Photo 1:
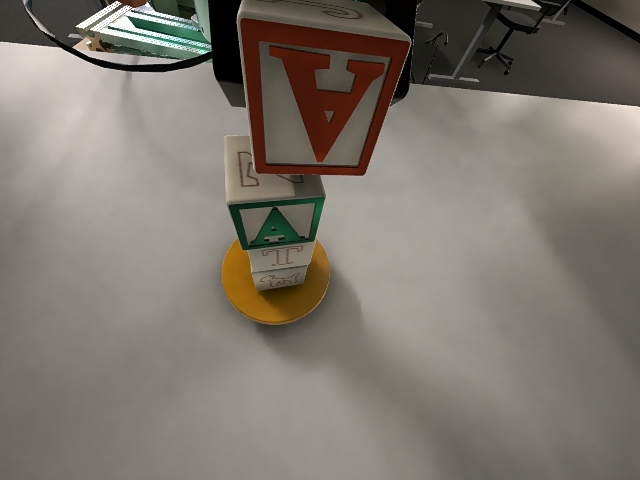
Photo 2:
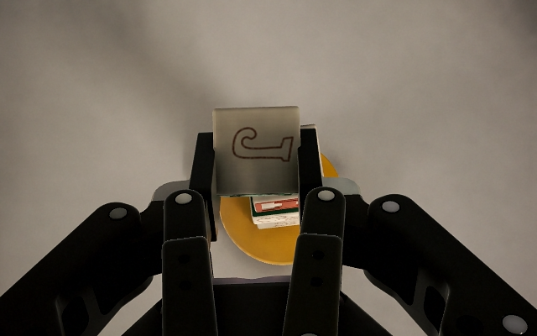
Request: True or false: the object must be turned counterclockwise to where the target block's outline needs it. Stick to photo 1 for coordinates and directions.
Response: True
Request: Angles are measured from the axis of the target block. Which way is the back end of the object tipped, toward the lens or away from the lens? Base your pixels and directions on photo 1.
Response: Away from the lens
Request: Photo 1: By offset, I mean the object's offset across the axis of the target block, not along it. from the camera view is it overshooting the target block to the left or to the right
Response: to the right
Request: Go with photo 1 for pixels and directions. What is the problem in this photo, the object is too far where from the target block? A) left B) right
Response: B
